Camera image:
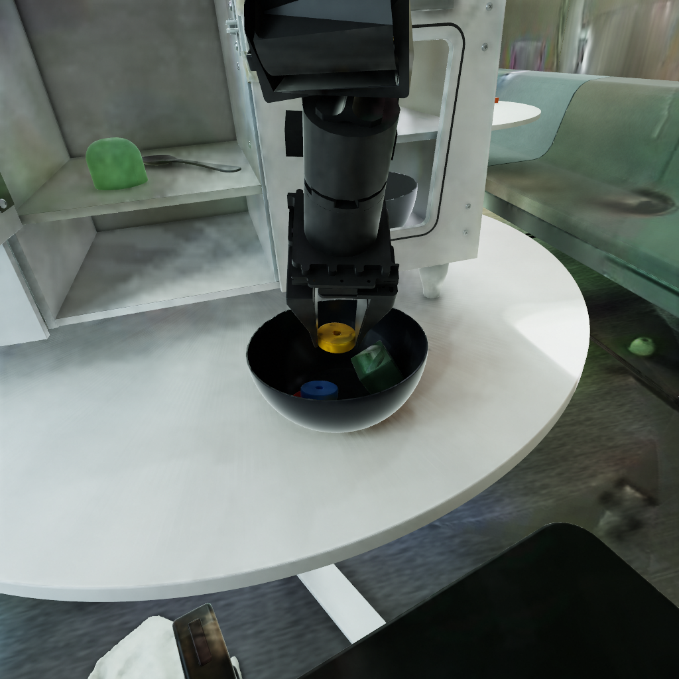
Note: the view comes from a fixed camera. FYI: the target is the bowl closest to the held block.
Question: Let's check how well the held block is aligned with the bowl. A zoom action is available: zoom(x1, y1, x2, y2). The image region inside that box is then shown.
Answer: zoom(200, 220, 500, 520)
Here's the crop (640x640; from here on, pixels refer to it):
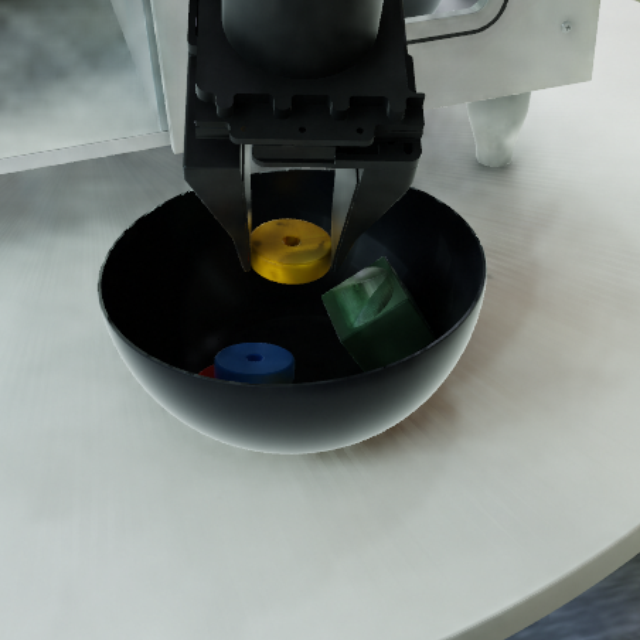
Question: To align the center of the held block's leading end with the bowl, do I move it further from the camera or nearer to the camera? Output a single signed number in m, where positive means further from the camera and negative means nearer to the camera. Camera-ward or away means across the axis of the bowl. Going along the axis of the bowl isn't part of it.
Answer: 0.0083
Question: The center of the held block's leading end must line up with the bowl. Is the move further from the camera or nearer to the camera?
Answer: Further
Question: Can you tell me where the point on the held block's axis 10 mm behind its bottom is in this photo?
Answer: (291, 241)
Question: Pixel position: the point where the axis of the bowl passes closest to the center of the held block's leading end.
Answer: (290, 250)
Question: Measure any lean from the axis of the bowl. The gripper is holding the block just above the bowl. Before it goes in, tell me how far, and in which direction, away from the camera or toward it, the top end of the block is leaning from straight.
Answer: 2.8 degrees, toward the camera
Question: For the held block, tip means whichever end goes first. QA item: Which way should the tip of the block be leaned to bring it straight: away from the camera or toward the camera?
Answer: The tip should be leaned 2.8° toward the camera.
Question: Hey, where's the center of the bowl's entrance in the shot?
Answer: (291, 259)
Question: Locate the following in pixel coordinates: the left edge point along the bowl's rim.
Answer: (102, 272)
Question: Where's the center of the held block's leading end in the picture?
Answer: (289, 260)
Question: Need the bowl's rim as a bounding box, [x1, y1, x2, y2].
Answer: [101, 170, 481, 383]
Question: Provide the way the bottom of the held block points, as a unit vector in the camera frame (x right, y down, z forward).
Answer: [-0.07, 0.81, 0.58]
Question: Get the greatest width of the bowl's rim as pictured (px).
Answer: 381
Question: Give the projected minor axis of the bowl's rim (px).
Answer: 211
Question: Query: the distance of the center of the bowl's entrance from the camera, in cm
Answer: 43.9 cm
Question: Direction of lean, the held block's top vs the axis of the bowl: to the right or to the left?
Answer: Right
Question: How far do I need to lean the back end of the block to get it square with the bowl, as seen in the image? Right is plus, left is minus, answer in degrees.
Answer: -7.0°
